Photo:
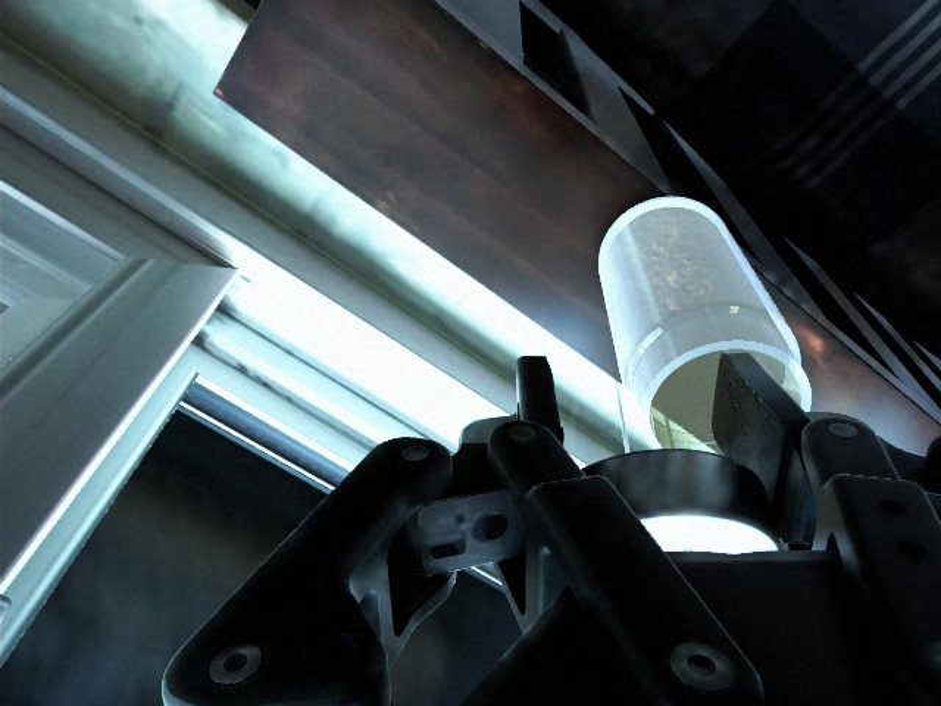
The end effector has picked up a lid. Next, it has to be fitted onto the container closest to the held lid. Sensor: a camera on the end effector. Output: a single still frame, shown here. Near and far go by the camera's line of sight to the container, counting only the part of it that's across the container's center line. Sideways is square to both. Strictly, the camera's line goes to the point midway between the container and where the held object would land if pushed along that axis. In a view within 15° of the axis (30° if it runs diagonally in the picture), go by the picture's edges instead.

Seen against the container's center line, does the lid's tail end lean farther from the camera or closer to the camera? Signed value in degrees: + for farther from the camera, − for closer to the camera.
16
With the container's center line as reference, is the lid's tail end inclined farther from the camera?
yes
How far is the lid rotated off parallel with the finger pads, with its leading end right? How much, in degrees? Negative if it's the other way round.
0
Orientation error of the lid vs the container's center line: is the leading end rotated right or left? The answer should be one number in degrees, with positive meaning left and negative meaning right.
-4
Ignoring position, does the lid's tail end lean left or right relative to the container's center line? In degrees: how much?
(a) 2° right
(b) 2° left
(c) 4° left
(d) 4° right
c
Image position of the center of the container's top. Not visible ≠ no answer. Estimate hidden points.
(724, 411)
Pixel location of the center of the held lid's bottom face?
(652, 507)
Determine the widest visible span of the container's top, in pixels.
174
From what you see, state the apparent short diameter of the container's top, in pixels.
130
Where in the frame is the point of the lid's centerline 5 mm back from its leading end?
(656, 529)
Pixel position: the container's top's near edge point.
(706, 344)
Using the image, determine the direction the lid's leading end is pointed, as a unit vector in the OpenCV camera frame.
[0.02, -0.75, 0.66]
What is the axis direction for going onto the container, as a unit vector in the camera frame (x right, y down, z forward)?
[0.05, -0.53, 0.84]
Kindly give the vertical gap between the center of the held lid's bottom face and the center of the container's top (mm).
26.7
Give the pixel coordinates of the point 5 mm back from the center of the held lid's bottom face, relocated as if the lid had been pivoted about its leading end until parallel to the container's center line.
(656, 525)
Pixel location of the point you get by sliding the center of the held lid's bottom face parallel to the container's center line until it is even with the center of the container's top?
(634, 426)
